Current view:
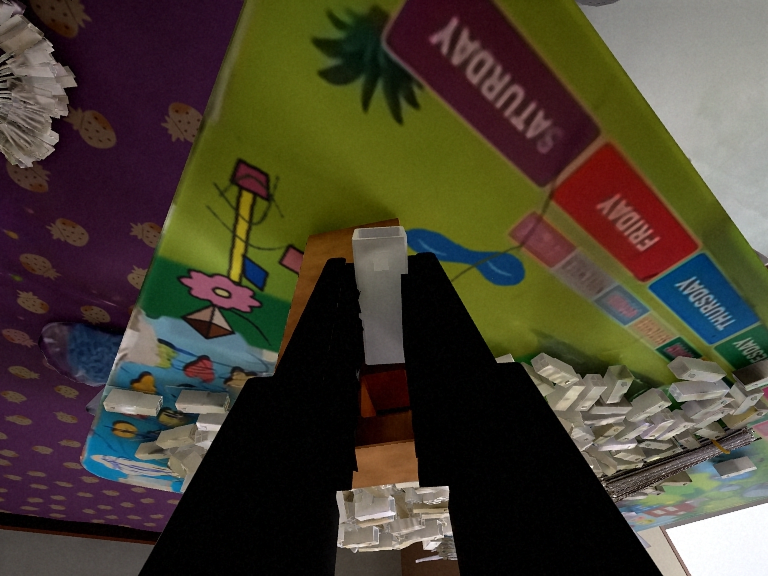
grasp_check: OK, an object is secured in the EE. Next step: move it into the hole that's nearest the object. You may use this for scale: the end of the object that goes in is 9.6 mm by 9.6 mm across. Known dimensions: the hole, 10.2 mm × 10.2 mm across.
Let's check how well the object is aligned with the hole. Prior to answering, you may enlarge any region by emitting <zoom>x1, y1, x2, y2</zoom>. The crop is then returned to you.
<zoom>230, 230, 490, 490</zoom>
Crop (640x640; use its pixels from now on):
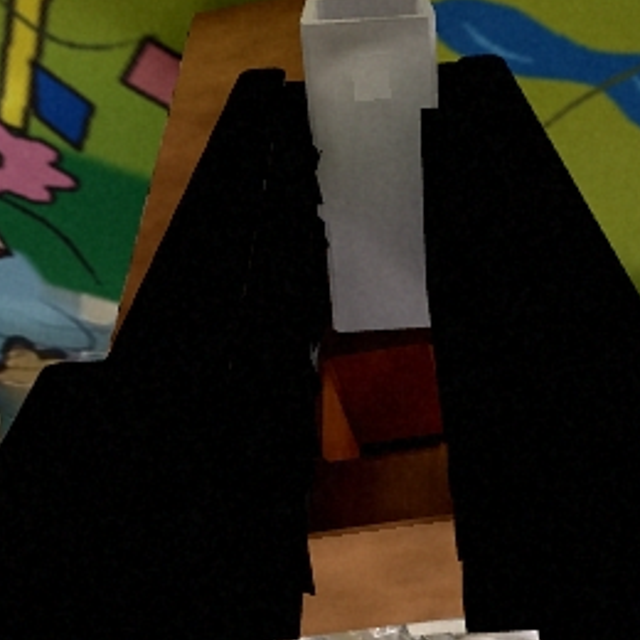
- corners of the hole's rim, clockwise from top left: (323, 358), (432, 341), (444, 445), (323, 462)
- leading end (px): (385, 300)
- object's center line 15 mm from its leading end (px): (375, 140)
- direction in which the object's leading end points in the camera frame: [0.06, 0.93, 0.37]
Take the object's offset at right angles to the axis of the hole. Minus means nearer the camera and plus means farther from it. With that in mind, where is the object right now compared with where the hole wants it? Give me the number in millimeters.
+5 mm
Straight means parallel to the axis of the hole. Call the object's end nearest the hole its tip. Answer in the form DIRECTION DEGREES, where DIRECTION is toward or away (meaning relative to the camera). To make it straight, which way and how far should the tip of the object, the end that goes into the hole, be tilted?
away 16
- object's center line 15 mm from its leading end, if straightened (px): (348, 176)
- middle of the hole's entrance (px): (380, 399)
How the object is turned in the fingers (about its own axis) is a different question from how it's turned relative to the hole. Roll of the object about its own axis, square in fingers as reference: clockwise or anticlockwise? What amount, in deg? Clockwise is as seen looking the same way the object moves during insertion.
0°
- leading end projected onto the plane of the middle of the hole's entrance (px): (397, 341)
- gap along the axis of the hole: 6 mm
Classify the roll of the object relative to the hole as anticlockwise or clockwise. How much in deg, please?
1° anticlockwise
